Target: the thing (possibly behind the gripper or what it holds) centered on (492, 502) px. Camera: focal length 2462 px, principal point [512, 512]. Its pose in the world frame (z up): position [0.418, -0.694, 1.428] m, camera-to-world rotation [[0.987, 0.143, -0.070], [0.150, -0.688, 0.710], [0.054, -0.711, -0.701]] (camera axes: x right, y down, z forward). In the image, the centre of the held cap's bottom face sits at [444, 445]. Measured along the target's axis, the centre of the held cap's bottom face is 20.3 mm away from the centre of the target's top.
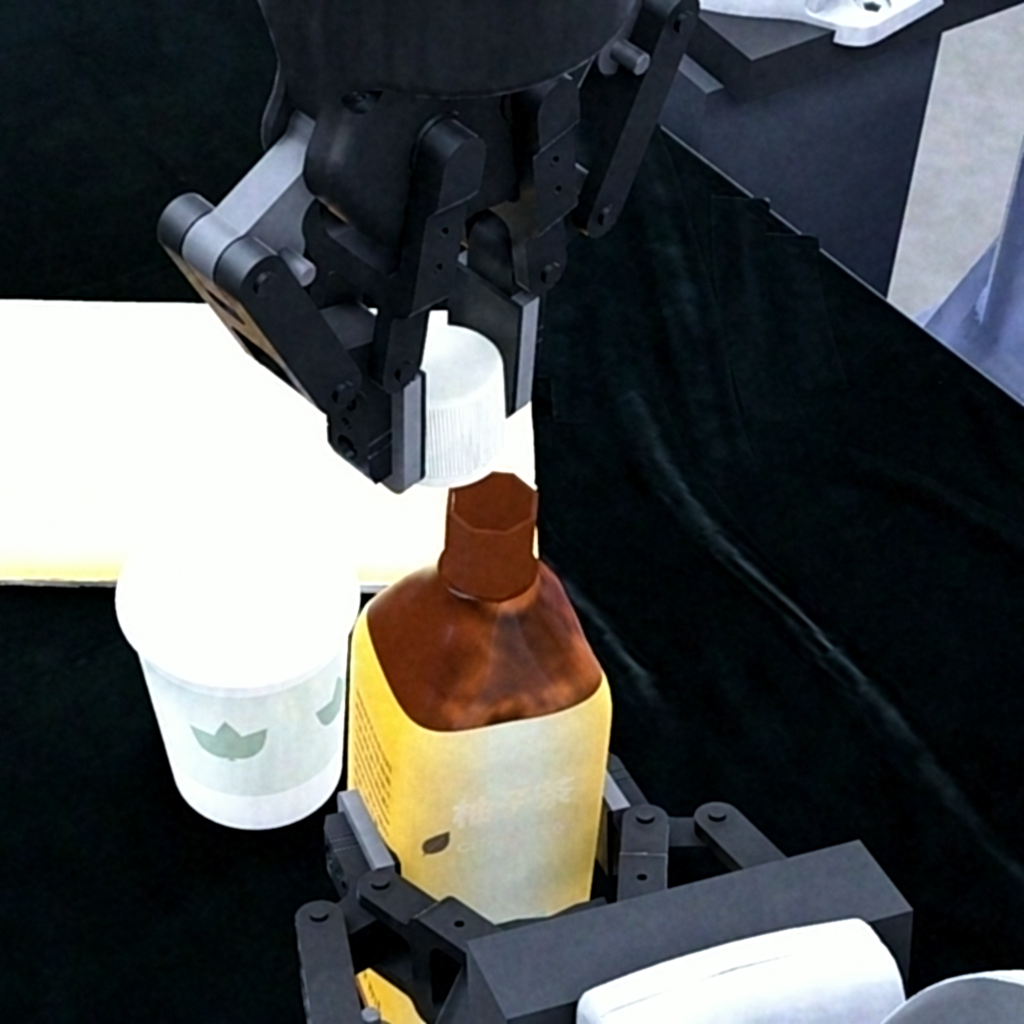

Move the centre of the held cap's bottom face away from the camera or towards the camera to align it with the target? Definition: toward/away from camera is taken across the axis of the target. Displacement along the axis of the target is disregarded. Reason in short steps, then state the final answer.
Bottom at [444, 445], target at [492, 502]
Gap along the axis ≈ 20.3 mm
Pushed straight on, it lands at [441, 507]
Its miss has a component of 8.6 px towards the camera
Scale that way ≈ 2.92 px/mm
Offset = 8.6 / 2.92 = 2.9 mm
So: Away
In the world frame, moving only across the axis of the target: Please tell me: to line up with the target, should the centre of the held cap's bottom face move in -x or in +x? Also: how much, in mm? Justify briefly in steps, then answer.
Move right ≈ 12.1 mm, along [0.99, 0.12, 0.00]
Move away from the camera ≈ 3.0 mm, along [-0.12, 0.99, 0.00]
x: 12.1 × 0.99 + 3.0 × -0.12 = 11.6 mm
So: 11.6 mm +x
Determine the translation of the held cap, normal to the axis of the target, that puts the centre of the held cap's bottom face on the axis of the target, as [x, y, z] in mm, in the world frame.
[11.7, 4.4, 0.0]
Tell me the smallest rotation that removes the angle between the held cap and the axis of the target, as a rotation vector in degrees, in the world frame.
[0, 5, 0]
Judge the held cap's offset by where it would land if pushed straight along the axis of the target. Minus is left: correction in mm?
12.1 mm
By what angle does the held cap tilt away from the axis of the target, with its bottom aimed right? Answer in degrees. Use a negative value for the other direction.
5
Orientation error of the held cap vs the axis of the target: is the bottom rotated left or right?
Right
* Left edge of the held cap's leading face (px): [381, 446]
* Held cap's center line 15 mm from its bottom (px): [440, 397]
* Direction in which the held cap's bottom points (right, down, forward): [0.03, 0.72, 0.70]
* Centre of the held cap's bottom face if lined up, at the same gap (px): [496, 440]
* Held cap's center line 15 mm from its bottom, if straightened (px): [446, 397]
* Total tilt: 5°
